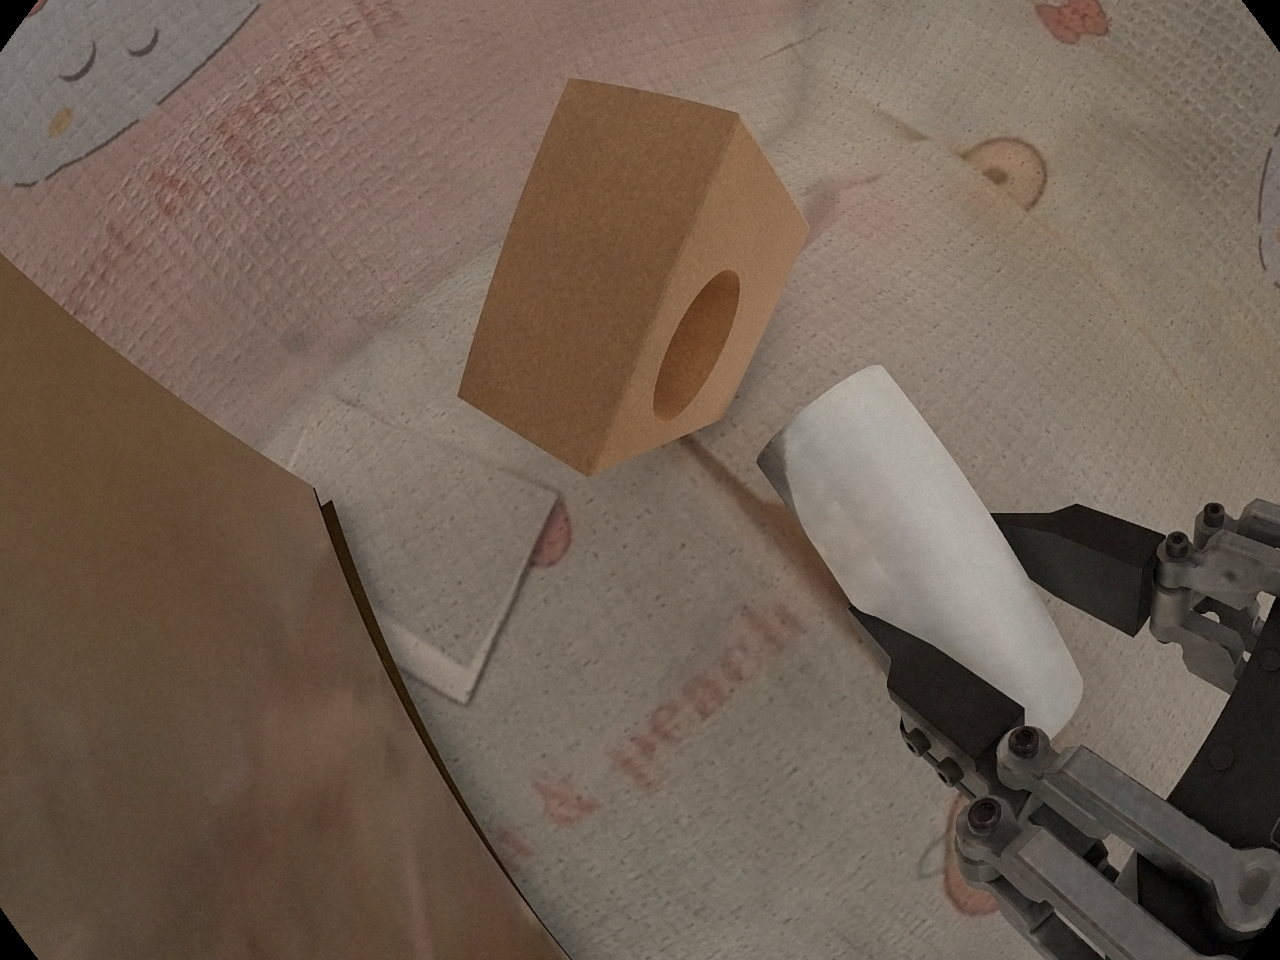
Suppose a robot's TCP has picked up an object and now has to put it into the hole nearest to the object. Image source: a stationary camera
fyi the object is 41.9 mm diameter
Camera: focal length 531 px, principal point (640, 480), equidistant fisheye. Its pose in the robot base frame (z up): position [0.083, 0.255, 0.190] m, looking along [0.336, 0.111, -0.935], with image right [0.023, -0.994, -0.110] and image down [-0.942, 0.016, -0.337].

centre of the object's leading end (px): (820, 416)
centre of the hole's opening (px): (699, 347)
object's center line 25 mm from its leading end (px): (877, 494)
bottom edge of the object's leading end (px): (760, 464)
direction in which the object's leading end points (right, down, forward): [-0.52, -0.81, 0.27]
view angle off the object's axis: 80°
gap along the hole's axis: 35.9 mm
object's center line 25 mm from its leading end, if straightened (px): (903, 463)
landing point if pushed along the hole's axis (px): (702, 355)
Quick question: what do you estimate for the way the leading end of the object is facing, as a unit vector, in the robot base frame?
[0.84, 0.54, 0.07]
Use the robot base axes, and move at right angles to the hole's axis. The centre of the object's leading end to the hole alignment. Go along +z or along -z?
+z
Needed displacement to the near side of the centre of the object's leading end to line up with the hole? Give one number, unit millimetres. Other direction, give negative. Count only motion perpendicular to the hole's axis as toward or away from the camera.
5.7
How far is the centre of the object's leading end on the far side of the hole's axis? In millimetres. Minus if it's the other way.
5.7
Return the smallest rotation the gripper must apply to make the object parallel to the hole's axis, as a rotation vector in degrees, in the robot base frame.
[-4, 2, 25]
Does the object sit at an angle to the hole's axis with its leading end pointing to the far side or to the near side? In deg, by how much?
9° to the far side
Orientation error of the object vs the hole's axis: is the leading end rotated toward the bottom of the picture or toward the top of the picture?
up
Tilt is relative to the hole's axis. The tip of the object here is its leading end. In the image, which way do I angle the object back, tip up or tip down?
Tip down
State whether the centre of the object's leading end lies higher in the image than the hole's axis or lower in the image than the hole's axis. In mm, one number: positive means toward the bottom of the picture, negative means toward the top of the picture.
1.5
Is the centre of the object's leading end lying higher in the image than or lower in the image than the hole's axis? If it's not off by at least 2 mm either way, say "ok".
ok
